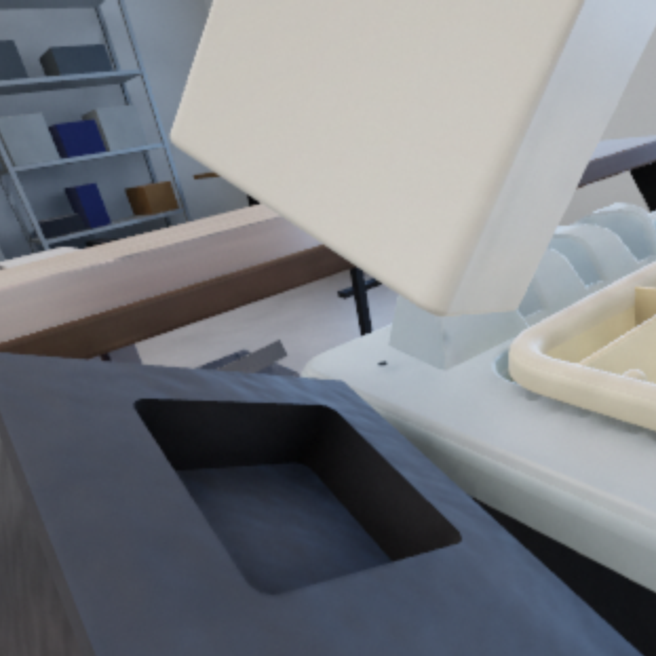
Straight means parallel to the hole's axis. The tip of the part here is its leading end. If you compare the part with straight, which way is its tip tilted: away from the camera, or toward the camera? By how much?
Away from the camera, 2 degrees
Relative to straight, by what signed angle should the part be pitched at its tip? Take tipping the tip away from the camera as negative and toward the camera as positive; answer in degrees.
+2°
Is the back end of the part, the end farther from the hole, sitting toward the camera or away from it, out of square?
Toward the camera
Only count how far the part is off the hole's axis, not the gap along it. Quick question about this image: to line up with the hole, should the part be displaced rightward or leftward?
It should be displaced rightward.
